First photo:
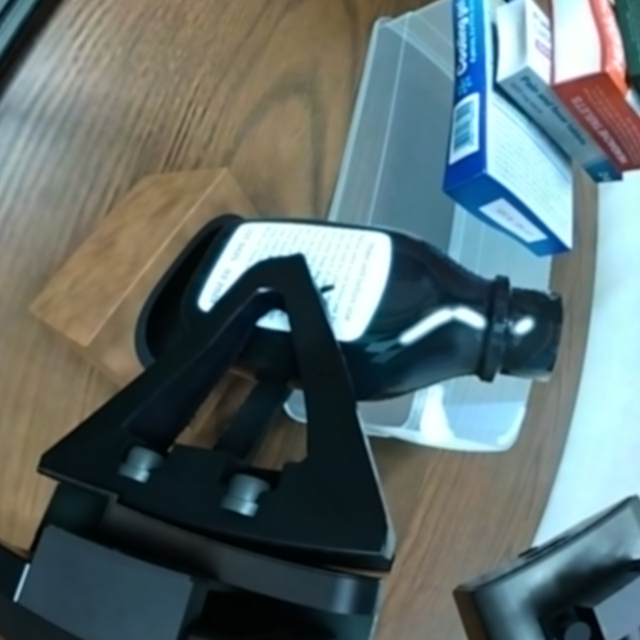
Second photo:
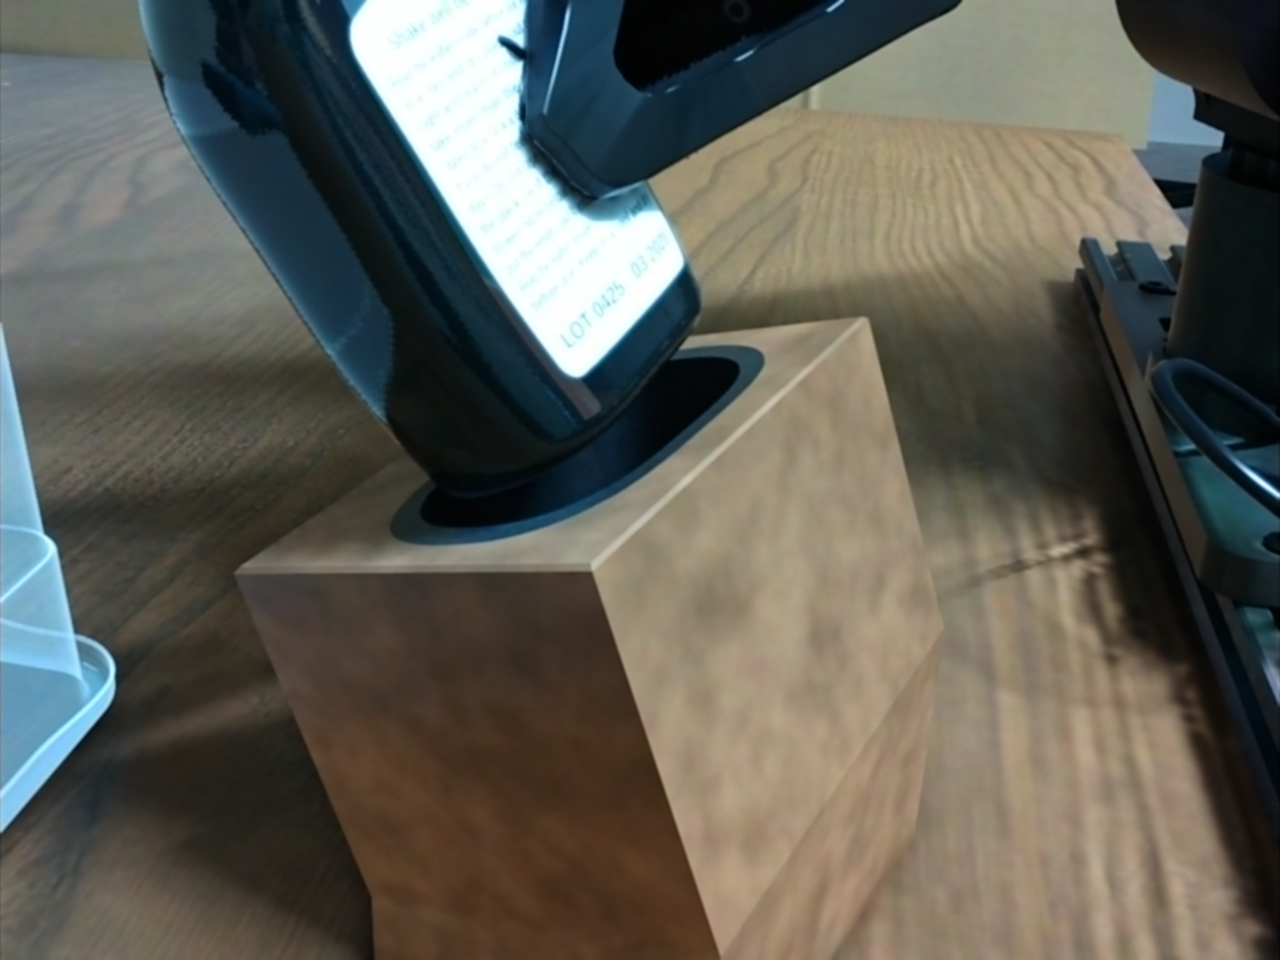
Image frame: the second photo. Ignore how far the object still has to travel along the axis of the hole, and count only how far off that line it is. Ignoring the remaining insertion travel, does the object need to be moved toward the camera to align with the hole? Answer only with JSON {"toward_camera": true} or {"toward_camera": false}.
{"toward_camera": false}

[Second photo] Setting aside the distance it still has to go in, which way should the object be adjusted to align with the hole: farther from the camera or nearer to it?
Farther

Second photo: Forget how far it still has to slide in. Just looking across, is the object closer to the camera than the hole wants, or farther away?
closer

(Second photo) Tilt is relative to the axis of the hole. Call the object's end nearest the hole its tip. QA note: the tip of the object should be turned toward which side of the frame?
Left

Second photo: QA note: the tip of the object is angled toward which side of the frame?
Right

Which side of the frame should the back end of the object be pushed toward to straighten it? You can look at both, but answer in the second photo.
Right

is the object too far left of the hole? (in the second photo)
no
